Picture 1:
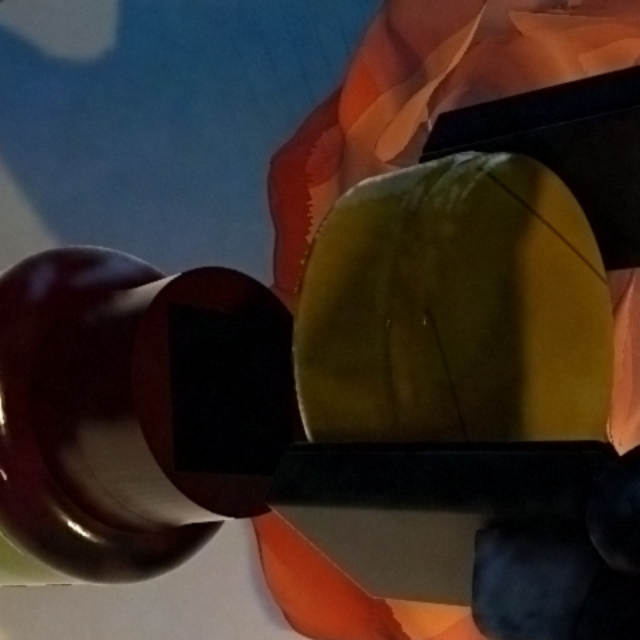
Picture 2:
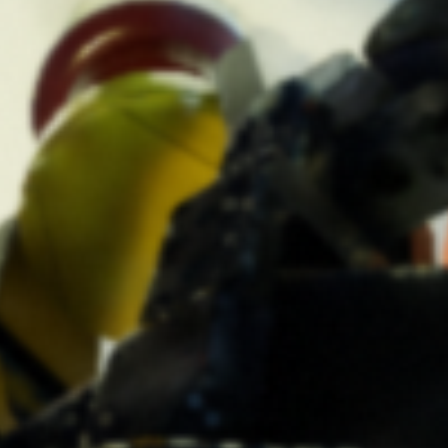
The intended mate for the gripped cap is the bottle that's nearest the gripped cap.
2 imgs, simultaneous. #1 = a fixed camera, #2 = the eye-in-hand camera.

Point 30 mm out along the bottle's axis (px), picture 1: [407, 359]
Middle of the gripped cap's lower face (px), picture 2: [156, 193]

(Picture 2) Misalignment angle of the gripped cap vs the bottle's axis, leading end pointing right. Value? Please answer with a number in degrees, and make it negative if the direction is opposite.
-2

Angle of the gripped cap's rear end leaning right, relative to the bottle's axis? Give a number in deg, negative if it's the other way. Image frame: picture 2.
2
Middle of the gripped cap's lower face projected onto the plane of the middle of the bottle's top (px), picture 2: [155, 149]
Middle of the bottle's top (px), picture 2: [153, 147]
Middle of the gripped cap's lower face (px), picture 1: [411, 361]
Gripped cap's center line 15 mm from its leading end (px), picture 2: [160, 230]

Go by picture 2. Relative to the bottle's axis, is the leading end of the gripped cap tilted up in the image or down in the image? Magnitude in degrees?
Up, 6 deg

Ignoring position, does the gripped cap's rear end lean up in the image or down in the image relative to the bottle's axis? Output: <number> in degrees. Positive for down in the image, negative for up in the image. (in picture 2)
6
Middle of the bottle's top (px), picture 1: [235, 394]
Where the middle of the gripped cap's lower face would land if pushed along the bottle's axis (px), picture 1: [238, 396]
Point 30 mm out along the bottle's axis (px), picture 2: [153, 191]
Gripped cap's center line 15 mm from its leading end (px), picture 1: [524, 352]
